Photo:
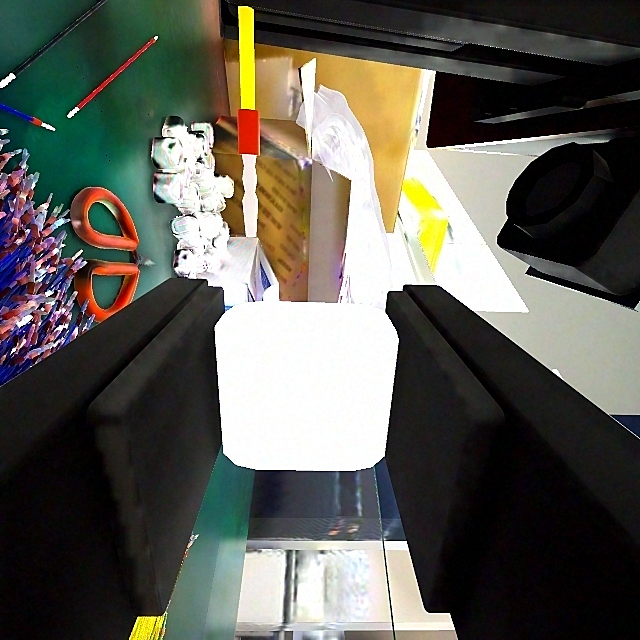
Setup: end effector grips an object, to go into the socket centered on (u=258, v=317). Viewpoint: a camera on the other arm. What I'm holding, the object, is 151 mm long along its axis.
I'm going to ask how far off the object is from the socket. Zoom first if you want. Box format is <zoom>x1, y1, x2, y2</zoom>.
<zoom>80, 70, 380, 370</zoom>
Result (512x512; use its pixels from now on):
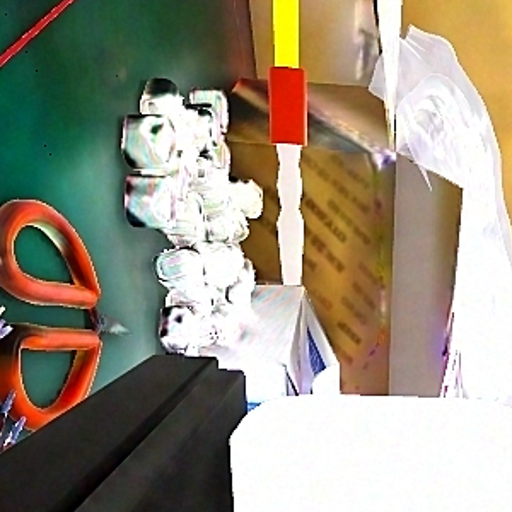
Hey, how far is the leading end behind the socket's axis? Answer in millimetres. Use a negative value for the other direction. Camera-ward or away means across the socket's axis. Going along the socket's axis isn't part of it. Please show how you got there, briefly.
Leading end at [291, 284], socket at [305, 422]
Gap along the axis ≈ 12.7 mm
Pushed straight in, it lands at [295, 411]
Its miss has a component of 11.5 px away from the viewer
Scale that way ≈ 3.44 px/mm
Offset = 11.5 / 3.44 = 3.3 mm
Answer: 3.3
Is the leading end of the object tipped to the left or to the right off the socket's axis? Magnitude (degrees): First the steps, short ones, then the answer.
Leading end at [291, 284]
10 mm back along its center line: [289, 169]
If it were straight, that would be at [288, 169]
The difference has a component of 1.0 px to the right
At about 11.56 px/mm, that's 1.0 / 11.56 = 0.1 mm
Its rear end leans asin(0.1 / 10) = 1° that way, so its leading end points to the left
Answer: left, 1°
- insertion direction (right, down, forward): [-0.04, 0.93, 0.35]
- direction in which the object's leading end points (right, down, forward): [-0.05, 0.93, 0.37]
